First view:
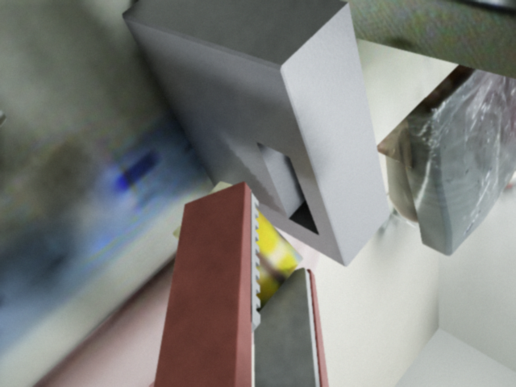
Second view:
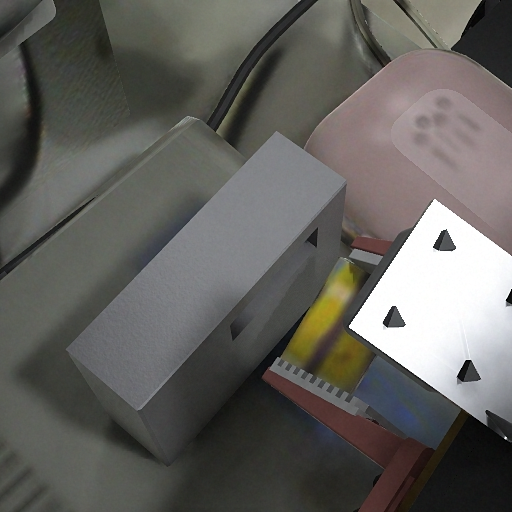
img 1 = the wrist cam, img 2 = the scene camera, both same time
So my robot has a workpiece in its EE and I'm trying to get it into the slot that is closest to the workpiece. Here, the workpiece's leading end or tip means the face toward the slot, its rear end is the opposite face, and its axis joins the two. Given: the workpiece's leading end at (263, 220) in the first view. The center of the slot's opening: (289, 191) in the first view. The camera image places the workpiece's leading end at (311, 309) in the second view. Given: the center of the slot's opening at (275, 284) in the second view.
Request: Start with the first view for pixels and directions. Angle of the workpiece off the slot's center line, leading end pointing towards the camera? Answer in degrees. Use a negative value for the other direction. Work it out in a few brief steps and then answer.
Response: If it were straight, the workpiece would be seen about 72° from end-on
It's seen about 79° from end-on
Its rear end leans 79 - 72 = 7° farther from the camera, so its leading end points closer to the camera
Answer: 7

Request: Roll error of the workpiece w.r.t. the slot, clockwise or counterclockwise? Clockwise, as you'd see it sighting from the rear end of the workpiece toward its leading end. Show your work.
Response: Across its leading end, its midline runs from (228, 182) to (296, 254)
Matched to the slot, that would run from (241, 189) to (282, 246)
So it's rolled about 24° counterclockwise
Answer: Counterclockwise
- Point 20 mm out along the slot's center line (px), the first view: (247, 236)
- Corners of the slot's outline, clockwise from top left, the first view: (256, 141), (290, 157), (319, 235), (288, 218)
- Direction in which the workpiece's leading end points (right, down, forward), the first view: [0.64, -0.73, 0.22]
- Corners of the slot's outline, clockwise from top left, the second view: (318, 226), (316, 247), (232, 341), (229, 324)
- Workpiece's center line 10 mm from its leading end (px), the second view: (341, 328)
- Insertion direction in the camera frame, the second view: [-0.76, -0.58, 0.29]
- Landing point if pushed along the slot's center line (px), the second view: (276, 283)
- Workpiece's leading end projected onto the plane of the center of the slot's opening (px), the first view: (289, 192)
